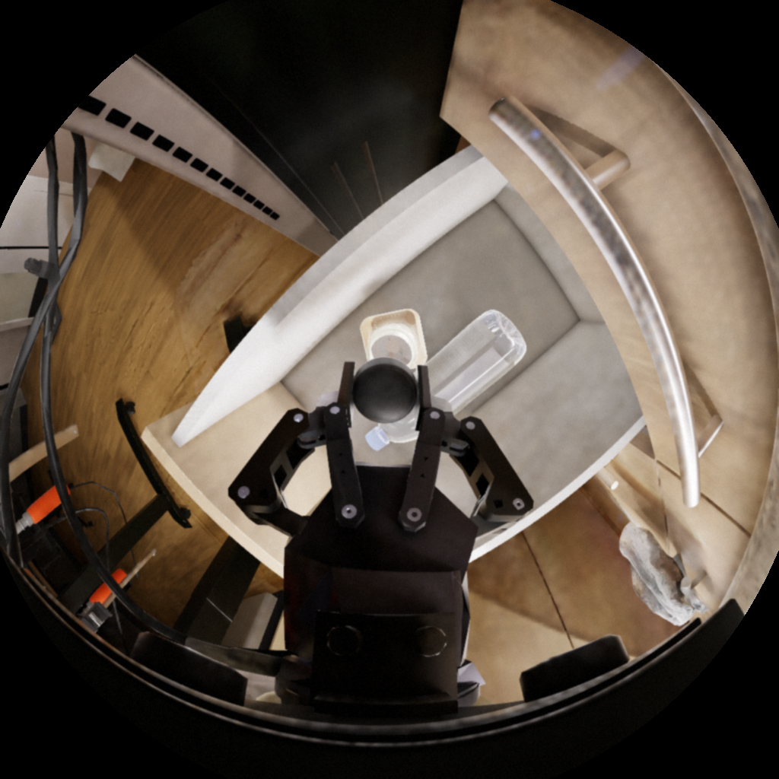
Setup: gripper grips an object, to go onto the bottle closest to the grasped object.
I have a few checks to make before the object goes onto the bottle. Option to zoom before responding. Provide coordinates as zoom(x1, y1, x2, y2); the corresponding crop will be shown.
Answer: zoom(330, 290, 480, 440)
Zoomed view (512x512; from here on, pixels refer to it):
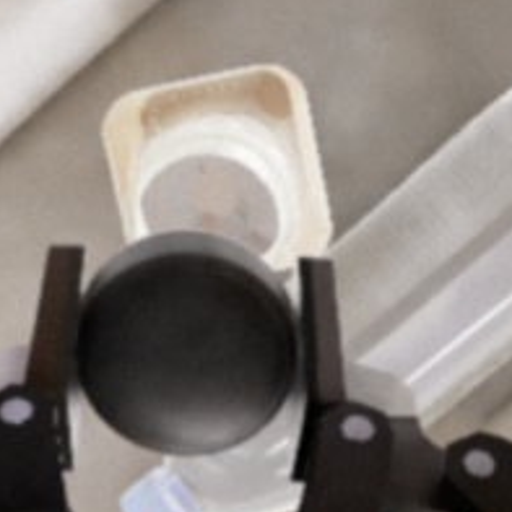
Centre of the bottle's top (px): [207, 227]
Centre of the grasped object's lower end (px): [186, 329]
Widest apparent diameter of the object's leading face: 213 px
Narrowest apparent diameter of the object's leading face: 196 px
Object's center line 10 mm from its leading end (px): [186, 350]
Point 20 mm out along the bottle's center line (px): [203, 243]
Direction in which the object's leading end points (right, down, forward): [-0.01, -0.37, 0.93]
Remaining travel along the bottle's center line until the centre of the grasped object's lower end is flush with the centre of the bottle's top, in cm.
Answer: Can't tell exactly when looking along the axis: roughly 2.2 to 4.4 cm. A side view would help.
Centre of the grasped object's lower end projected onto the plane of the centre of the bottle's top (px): [194, 295]
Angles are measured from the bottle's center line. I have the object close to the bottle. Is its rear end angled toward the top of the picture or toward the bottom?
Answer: Bottom
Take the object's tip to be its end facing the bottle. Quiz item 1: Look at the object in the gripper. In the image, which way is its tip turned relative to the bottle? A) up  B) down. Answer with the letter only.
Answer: A
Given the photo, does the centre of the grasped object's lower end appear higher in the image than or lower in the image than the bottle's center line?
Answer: Lower
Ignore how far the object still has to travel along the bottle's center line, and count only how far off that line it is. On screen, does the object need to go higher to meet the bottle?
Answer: Yes
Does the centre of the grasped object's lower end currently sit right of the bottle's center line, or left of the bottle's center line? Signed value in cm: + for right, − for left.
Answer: -0.3
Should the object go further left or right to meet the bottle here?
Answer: right
